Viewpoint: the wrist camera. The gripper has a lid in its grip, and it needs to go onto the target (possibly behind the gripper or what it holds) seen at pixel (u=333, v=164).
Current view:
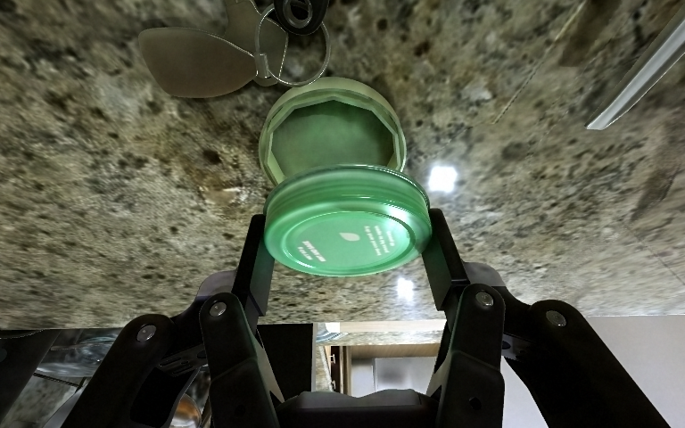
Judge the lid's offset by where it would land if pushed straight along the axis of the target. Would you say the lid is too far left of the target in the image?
No
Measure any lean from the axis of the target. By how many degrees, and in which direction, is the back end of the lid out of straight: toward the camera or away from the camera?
9°, away from the camera
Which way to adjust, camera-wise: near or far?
Near.
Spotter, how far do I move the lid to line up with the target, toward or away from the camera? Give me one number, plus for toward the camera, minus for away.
+14.9 mm
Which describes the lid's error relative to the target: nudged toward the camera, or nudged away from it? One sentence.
It's nudged away from the camera.
